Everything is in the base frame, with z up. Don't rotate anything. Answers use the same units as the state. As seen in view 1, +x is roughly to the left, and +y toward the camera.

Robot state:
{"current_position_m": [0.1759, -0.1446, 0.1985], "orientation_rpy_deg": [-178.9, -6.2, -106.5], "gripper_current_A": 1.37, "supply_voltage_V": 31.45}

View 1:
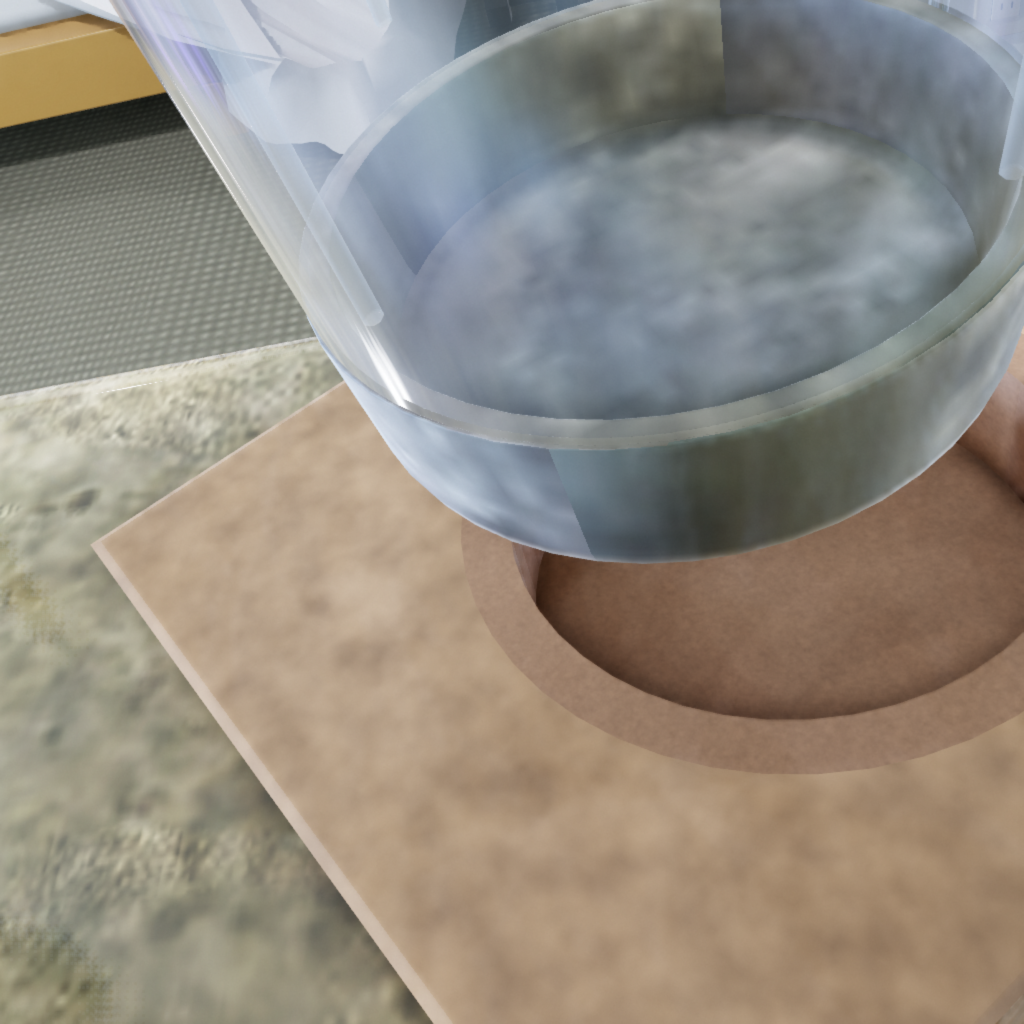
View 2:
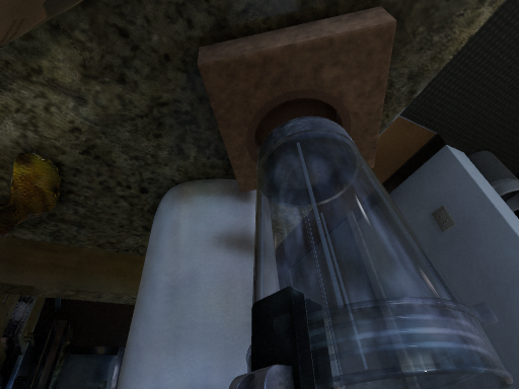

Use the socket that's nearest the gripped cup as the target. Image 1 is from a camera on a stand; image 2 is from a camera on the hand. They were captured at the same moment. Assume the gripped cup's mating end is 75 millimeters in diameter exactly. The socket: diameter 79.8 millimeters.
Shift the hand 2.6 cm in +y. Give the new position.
[0.1759, -0.1186, 0.1985]

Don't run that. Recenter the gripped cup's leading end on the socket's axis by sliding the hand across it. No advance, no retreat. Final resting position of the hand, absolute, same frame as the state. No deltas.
[0.1640, -0.1562, 0.1985]
